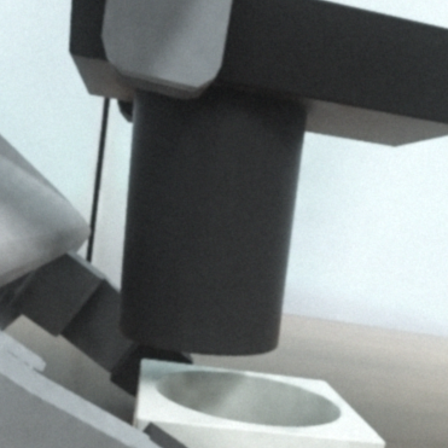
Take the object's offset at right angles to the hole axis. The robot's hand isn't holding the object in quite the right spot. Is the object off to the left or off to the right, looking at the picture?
It's off to the left.
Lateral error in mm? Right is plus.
-13.1 mm
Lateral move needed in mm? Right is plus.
13.1 mm
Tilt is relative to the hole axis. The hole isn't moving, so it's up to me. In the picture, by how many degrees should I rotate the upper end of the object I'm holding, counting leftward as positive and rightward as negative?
-3°
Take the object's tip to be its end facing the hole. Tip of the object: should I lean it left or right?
Left.
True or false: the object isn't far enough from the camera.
False
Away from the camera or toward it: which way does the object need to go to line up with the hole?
toward
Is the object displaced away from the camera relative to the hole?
Yes
